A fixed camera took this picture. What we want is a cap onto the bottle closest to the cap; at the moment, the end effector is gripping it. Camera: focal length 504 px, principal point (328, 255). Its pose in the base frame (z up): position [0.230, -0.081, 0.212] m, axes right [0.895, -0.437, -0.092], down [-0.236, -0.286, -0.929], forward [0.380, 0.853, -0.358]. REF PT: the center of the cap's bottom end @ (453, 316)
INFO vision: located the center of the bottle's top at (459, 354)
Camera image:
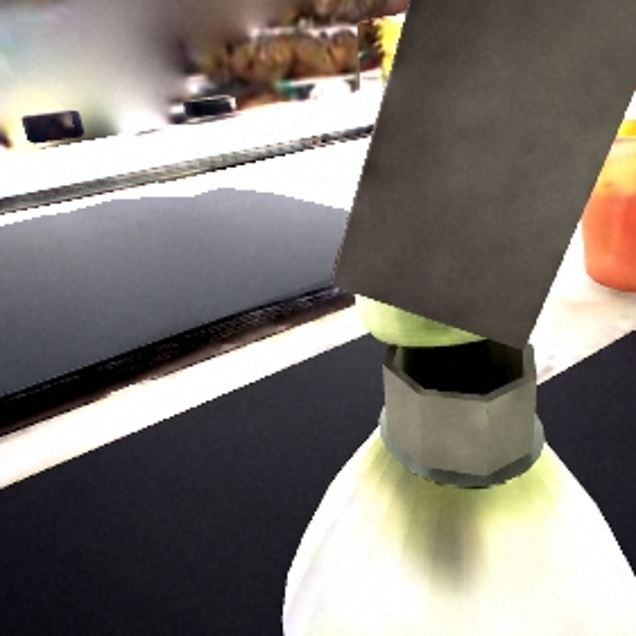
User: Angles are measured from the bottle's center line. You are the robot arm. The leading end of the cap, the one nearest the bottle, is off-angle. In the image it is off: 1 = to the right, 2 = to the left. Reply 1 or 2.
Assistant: 1
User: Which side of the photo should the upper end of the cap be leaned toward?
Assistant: The right.
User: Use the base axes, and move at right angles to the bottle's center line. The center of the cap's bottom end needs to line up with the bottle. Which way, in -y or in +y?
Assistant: -y
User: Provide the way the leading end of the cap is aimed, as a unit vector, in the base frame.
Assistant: [0.01, -0.26, -0.97]
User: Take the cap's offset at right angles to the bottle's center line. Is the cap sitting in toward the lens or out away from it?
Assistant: out
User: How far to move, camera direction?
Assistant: 3 mm toward the camera.
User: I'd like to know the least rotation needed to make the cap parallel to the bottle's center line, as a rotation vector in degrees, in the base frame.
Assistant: [15, 1, 0]
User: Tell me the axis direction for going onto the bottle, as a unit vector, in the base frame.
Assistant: [0.00, 0.00, -1.00]
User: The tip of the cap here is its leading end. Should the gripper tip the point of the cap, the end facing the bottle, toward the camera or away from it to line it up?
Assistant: Away from it
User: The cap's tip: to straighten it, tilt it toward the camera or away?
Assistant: Away, by 11°.
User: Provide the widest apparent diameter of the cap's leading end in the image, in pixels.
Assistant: 187 px
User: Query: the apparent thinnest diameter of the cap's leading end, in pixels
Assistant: 53 px
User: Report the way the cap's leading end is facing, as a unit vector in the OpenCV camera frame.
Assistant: [0.21, 0.97, 0.13]
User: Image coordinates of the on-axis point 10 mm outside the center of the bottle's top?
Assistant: (459, 296)
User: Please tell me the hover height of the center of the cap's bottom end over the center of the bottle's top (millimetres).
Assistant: 5 mm
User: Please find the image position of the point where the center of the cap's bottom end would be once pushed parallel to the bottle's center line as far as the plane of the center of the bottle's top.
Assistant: (453, 344)
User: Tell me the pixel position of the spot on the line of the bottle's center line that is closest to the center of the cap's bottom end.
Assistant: (459, 325)
